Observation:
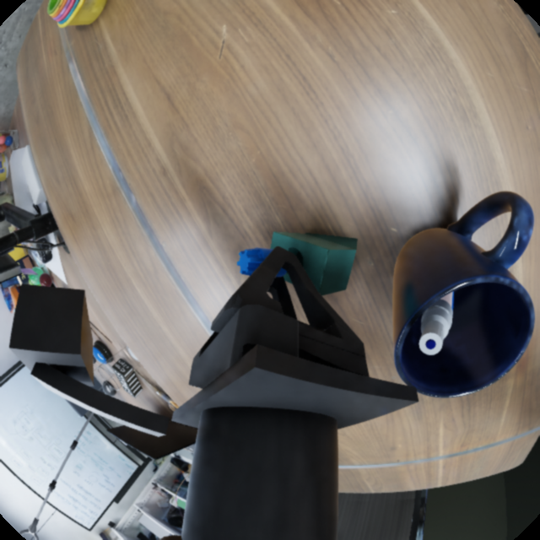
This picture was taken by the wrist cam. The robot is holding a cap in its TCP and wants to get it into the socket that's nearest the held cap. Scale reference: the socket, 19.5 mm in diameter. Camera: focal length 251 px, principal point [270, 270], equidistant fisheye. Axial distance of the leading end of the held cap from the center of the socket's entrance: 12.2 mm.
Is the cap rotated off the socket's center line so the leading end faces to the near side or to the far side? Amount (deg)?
5° to the near side
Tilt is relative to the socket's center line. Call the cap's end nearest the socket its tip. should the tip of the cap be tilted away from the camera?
yes
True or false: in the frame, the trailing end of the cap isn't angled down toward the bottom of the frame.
True
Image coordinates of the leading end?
[280, 263]
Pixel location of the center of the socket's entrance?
[292, 261]
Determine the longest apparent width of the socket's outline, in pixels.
28
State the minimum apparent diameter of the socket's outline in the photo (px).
21
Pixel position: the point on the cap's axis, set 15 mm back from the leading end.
[262, 262]
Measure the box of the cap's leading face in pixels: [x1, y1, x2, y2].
[272, 249, 289, 276]
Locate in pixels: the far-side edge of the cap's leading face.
[272, 263]
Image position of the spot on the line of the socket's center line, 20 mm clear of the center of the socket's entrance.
[271, 262]
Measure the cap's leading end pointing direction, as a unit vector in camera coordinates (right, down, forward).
[0.79, 0.02, 0.61]
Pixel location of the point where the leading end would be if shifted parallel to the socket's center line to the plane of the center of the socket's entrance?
[292, 262]
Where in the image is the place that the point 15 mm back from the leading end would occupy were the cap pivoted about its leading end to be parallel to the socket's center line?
[263, 264]
